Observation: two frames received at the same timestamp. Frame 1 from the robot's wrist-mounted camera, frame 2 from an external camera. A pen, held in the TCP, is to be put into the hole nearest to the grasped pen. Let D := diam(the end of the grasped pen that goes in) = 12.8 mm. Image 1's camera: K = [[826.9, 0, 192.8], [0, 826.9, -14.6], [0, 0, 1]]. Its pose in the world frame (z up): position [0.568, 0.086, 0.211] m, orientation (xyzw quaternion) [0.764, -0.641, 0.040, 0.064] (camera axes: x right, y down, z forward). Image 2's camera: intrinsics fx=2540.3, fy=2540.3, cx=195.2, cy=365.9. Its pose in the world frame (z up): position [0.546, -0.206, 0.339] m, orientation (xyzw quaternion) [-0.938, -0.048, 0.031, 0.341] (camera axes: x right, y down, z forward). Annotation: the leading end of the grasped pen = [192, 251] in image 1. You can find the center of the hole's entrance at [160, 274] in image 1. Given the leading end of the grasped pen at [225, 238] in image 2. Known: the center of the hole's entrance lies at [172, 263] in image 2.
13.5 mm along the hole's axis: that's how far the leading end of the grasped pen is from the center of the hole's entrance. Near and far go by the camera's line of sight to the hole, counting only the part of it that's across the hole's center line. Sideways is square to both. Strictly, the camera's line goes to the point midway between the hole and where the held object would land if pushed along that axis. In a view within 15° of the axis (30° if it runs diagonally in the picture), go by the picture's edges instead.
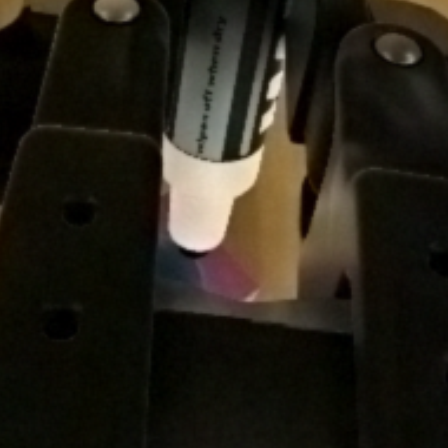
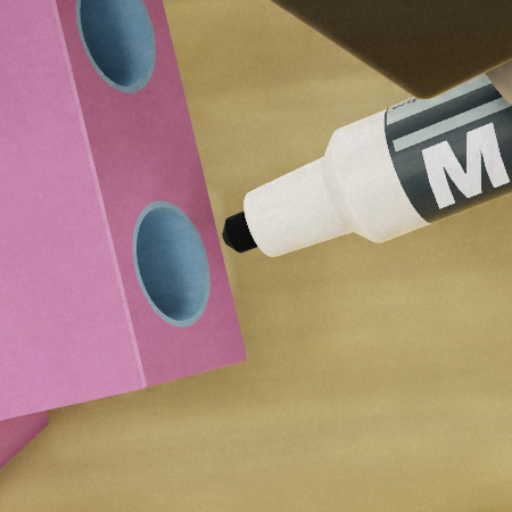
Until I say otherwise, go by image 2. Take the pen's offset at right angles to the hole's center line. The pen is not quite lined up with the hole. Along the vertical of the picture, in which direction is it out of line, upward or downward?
Upward
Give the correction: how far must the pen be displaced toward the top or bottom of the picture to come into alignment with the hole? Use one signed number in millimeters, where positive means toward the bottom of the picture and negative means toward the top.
+2 mm
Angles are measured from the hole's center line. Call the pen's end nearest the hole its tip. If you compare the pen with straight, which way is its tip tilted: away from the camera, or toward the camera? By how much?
Toward the camera, 13 degrees
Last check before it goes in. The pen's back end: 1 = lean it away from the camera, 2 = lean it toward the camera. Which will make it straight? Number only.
2
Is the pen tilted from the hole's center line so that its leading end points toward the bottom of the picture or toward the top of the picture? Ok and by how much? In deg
Down, 7 degrees
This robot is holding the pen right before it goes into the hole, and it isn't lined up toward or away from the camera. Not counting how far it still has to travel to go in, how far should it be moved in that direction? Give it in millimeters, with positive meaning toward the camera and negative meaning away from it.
-4 mm
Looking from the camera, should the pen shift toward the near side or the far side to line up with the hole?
Far side
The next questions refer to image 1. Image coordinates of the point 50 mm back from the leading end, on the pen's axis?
[229, 35]
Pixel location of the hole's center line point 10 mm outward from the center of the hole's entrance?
[177, 243]
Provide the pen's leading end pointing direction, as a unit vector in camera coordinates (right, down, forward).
[-0.12, 0.86, 0.50]
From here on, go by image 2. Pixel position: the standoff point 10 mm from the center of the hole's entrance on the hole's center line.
[224, 250]
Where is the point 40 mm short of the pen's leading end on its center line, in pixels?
[466, 144]
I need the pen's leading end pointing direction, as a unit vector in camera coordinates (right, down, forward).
[-0.87, 0.32, 0.37]
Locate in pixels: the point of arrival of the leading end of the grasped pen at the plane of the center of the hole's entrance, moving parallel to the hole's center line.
[155, 256]
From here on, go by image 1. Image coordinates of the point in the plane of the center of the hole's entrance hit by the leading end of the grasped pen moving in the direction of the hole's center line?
[168, 293]
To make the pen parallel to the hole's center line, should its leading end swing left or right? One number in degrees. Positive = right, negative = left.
-14
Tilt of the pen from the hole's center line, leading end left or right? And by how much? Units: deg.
Right, 14 degrees
